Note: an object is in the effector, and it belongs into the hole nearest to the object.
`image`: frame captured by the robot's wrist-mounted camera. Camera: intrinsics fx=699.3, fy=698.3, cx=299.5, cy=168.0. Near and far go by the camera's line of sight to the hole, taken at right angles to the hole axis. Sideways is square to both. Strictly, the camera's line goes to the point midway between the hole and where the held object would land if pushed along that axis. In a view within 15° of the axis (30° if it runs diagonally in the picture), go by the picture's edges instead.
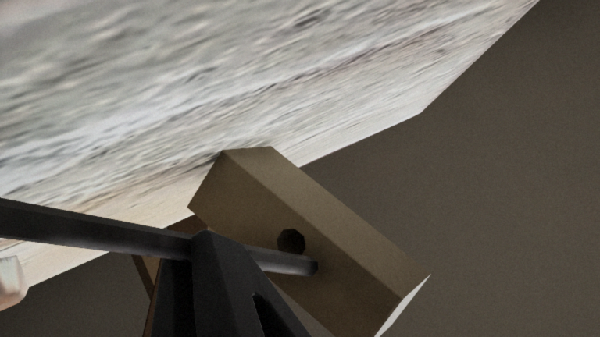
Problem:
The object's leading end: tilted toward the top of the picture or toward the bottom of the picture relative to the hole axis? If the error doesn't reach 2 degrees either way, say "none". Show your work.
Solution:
Leading end at (310, 266)
50 mm back along its center line: (213, 251)
If it were straight, that would be at (216, 314)
The difference has a component of 58.2 px toward the top of the picture
At about 4.89 px/mm, that's 58.2 / 4.89 = 11.9 mm
Its tail end leans asin(11.9 / 50) = 14° that way, so its leading end points toward the bottom of the picture
Answer: Down
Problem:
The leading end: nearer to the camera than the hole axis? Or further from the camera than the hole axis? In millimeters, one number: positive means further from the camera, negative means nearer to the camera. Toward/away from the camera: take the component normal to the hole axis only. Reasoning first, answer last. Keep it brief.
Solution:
Leading end at (310, 266), hole at (291, 244)
Gap along the axis ≈ 2.1 mm
Pushed straight in, it lands at (313, 265)
Its miss has a component of 11.4 px nearer to the camera
Scale that way ≈ 3.3 px/mm
Offset = 11.4 / 3.3 = 3.5 mm
Answer: -3.5
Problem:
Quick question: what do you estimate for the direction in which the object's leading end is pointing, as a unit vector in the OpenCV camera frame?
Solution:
[0.41, 0.19, 0.89]
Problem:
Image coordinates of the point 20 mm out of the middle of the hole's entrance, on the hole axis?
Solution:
(258, 257)
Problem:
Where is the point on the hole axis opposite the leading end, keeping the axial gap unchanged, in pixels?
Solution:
(287, 245)
